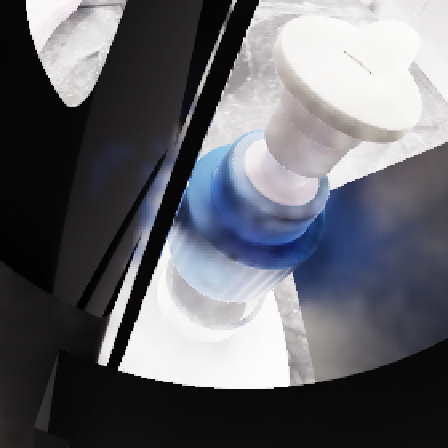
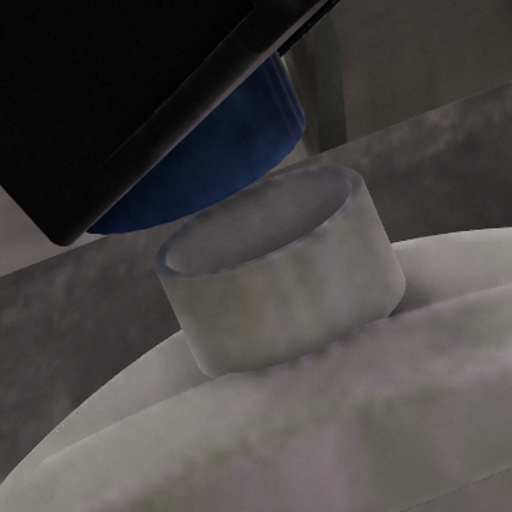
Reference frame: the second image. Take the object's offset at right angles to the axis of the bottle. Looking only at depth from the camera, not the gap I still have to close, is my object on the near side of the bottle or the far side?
It's on the far side.
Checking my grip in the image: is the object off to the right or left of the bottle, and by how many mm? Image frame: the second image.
Left, 5.0 mm
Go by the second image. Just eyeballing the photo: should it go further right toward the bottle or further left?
It should go further right.
